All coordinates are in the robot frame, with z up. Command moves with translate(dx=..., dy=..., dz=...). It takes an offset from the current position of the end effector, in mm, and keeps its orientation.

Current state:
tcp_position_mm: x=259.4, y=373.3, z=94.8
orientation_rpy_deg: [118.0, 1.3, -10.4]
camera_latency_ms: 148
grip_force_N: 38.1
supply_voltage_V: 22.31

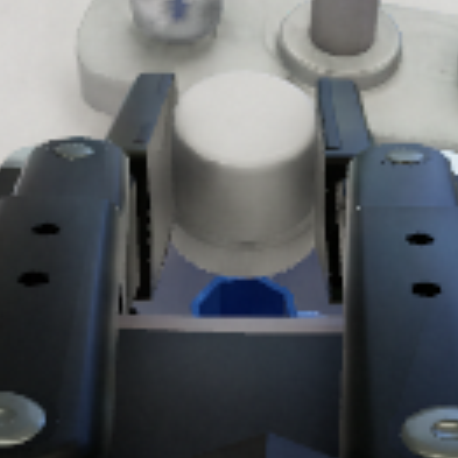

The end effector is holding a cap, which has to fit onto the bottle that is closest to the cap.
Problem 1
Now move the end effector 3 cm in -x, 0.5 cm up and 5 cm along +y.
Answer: translate(dx=-30.0, dy=50.0, dz=5.0)

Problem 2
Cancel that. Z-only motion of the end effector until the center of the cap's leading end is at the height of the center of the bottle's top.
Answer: translate(dx=0.0, dy=0.0, dz=-28.5)

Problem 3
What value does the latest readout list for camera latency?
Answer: 148 ms
